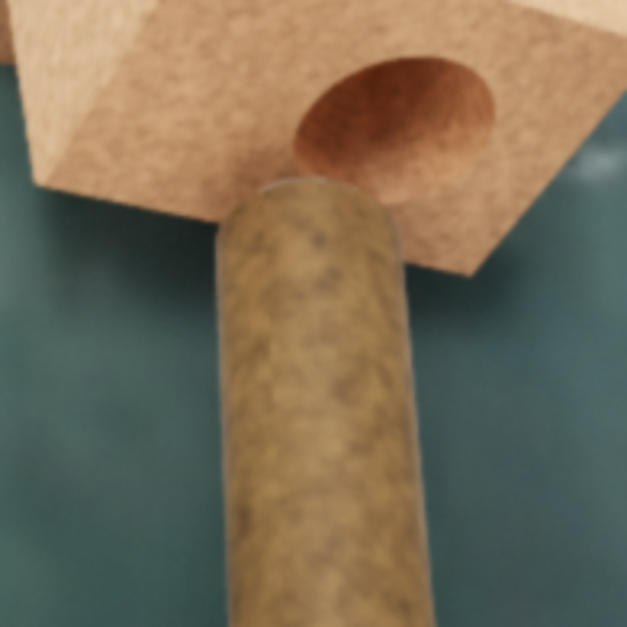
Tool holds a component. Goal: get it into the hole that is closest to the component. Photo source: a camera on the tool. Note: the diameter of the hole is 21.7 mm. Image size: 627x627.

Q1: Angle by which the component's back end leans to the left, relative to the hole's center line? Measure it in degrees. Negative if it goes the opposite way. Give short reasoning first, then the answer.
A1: Leading end at (306, 222)
30 mm back along its center line: (323, 477)
If it were straight, that would be at (383, 474)
The difference has a component of 57.0 px to the left
At about 11.09 px/mm, that's 57.0 / 11.09 = 5.1 mm
Its back end leans asin(5.1 / 30) = 10° that way, so its leading end points to the right
So: 10

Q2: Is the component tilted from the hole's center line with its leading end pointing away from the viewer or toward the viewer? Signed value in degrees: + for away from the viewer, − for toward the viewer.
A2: 3

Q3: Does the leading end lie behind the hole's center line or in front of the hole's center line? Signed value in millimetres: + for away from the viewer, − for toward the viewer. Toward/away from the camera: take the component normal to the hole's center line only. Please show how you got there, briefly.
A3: Leading end at (306, 222), hole at (395, 133)
Gap along the axis ≈ 3.5 mm
Pushed straight in, it lands at (298, 197)
Its miss has a component of 29.0 px away from the viewer
Scale that way ≈ 6.27 px/mm
Offset = 29.0 / 6.27 = 4.6 mm
So: 4.6
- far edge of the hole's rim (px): (414, 197)
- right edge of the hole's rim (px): (494, 99)
